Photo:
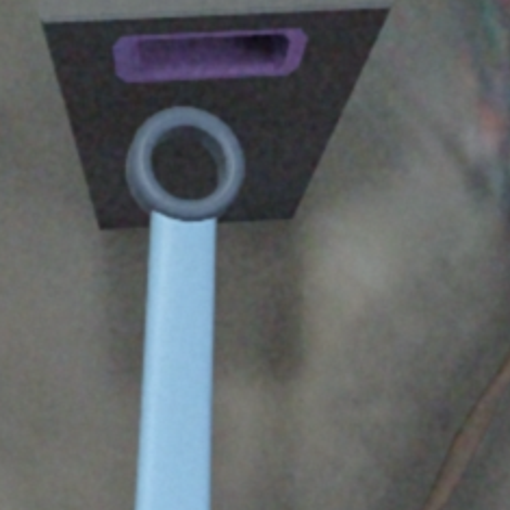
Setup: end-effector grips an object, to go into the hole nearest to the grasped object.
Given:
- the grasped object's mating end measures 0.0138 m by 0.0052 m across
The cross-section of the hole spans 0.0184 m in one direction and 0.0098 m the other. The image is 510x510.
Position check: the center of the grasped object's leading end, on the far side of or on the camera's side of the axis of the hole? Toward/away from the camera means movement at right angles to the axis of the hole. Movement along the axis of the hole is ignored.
far side
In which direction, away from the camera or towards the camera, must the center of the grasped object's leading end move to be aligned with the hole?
towards
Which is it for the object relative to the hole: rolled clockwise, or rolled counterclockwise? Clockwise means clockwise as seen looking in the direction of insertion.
clockwise
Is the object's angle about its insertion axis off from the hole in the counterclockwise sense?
No.
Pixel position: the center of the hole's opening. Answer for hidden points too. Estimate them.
(209, 56)
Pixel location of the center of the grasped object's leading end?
(187, 112)
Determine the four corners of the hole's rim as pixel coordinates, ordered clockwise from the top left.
(129, 40), (292, 33), (281, 71), (132, 78)
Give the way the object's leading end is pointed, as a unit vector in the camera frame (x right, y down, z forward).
[0.03, -0.99, 0.10]
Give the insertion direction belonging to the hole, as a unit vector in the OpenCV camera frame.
[-0.07, -0.99, 0.11]
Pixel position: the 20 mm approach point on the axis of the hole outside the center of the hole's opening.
(222, 222)
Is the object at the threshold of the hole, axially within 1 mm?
no
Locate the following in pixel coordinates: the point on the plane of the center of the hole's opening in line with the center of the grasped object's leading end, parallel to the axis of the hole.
(184, 65)
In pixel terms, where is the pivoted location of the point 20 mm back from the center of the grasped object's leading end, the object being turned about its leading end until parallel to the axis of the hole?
(199, 276)
